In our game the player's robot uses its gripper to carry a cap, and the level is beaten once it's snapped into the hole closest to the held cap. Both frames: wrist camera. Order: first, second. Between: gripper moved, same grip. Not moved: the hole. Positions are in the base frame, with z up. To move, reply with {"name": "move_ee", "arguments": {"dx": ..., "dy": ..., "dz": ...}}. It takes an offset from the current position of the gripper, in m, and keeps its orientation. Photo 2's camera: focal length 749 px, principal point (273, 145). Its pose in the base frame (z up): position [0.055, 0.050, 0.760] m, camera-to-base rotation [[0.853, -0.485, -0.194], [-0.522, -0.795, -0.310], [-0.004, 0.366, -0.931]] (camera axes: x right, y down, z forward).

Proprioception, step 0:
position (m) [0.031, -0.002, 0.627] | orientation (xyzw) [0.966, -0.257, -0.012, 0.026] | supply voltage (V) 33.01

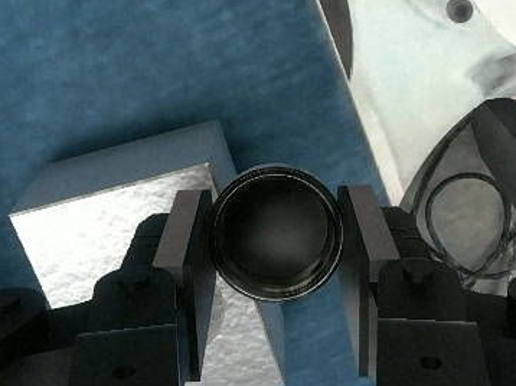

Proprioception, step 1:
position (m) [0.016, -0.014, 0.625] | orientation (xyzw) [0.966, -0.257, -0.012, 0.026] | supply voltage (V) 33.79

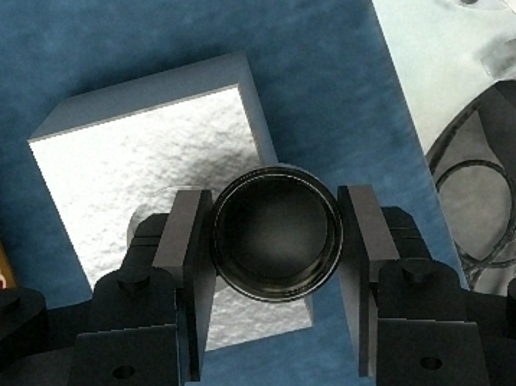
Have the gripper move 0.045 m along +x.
{"name": "move_ee", "arguments": {"dx": 0.045, "dy": 0.000, "dz": 0.000}}
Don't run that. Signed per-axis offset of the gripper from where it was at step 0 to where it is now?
[-0.015, -0.012, -0.002]
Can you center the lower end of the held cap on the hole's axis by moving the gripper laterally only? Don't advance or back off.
{"name": "move_ee", "arguments": {"dx": -0.020, "dy": 0.004, "dz": 0.000}}
